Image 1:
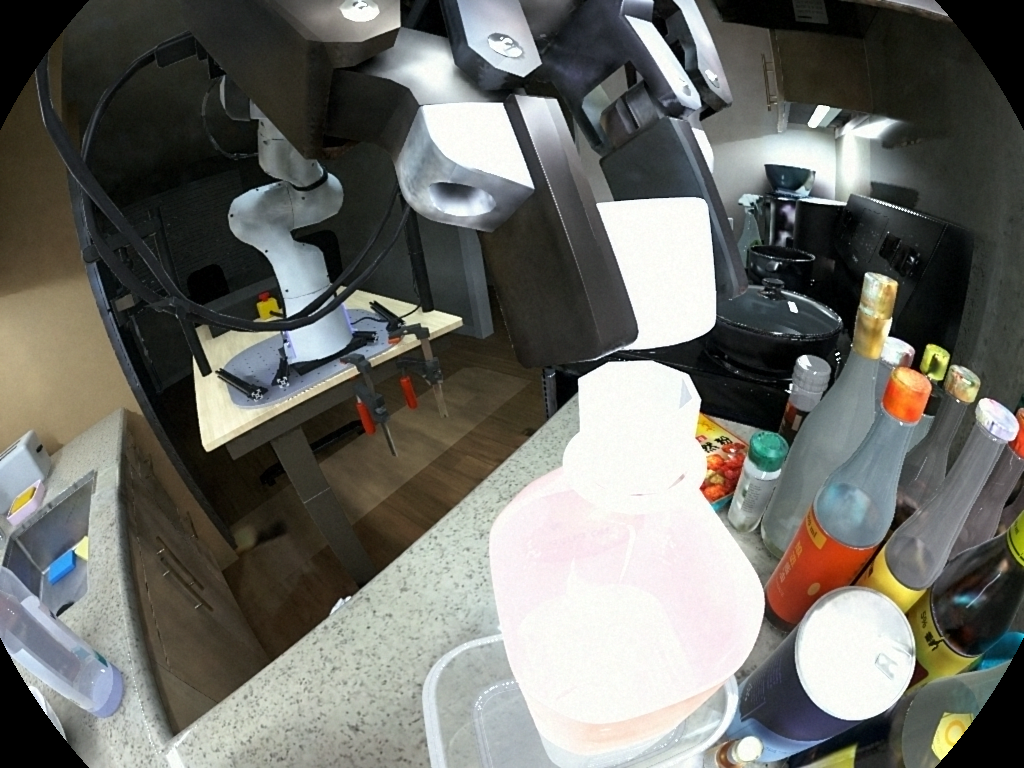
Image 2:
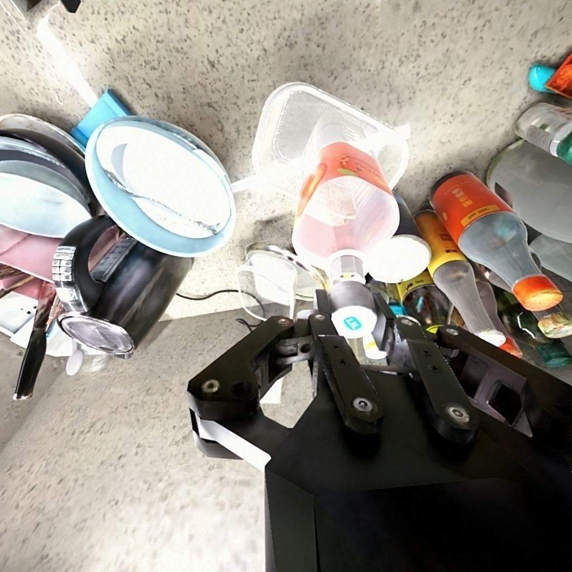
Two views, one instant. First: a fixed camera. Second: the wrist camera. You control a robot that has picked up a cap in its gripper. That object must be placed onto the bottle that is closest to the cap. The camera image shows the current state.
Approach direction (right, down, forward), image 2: [0.10, -0.71, 0.69]
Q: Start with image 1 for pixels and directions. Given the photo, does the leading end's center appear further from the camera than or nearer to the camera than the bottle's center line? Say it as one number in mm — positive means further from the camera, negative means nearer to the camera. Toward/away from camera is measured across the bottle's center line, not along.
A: 0.7
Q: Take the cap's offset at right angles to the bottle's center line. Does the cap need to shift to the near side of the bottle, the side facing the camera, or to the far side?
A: near
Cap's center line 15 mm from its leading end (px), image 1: (624, 241)
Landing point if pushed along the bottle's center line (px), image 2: (346, 283)
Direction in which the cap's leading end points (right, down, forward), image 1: [0.15, 0.90, 0.40]
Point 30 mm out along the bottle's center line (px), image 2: (350, 319)
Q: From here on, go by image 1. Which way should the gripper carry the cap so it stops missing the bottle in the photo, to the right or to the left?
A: It should carry it to the right.
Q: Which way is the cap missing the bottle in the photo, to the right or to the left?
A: It's missing it to the left.
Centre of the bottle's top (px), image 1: (637, 388)
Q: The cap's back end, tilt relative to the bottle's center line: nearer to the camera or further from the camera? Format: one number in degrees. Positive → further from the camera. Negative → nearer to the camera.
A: 4.8
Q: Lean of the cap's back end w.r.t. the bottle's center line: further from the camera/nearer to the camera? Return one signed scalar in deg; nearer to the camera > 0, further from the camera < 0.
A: -4.8
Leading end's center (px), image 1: (630, 322)
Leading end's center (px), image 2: (348, 298)
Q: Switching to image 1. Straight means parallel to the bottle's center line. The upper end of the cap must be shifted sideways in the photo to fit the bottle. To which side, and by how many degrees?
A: Right, 3.3°
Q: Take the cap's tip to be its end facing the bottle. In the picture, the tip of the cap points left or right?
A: right
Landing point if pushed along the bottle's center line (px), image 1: (629, 386)
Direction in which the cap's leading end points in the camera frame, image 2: [0.07, -0.65, 0.76]
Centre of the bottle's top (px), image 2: (346, 285)
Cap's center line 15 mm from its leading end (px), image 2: (351, 314)
